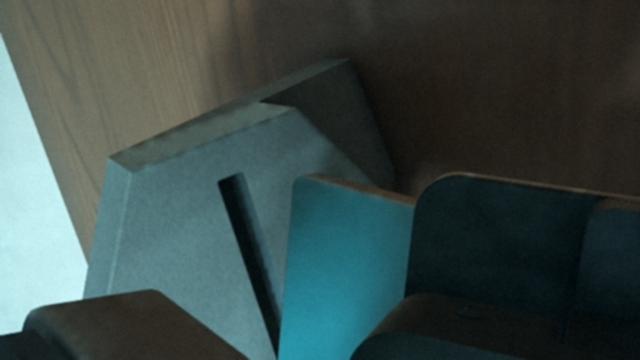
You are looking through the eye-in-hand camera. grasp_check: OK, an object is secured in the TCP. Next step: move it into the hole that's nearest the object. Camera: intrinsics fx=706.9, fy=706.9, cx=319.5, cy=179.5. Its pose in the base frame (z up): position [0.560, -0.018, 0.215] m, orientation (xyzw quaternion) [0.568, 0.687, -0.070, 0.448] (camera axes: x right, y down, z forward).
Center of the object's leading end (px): (292, 289)
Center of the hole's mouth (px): (263, 278)
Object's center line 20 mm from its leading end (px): (336, 309)
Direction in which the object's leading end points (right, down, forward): [-0.69, -0.19, 0.69]
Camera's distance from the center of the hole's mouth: 25.4 cm
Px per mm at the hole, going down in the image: 2.7
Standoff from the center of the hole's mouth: 0.026 m
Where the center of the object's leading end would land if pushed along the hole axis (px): (261, 268)
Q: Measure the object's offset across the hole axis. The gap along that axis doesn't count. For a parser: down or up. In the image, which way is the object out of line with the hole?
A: up
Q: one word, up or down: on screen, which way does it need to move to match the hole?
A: down
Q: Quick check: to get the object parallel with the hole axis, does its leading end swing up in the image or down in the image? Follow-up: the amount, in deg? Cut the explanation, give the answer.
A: 4 degrees down
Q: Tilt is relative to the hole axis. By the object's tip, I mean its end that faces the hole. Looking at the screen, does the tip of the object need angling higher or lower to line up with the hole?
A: Lower
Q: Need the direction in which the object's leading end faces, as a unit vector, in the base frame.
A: [0.18, -0.98, -0.01]
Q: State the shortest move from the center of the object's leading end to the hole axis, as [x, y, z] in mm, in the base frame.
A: [3.6, 1.1, 0.6]
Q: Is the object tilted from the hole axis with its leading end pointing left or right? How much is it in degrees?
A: 18 degrees left
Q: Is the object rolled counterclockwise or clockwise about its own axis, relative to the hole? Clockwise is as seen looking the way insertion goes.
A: Clockwise
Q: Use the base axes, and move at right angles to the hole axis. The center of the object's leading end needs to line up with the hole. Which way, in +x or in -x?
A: +x
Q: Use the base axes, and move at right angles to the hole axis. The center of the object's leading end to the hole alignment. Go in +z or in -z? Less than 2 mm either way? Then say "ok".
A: ok
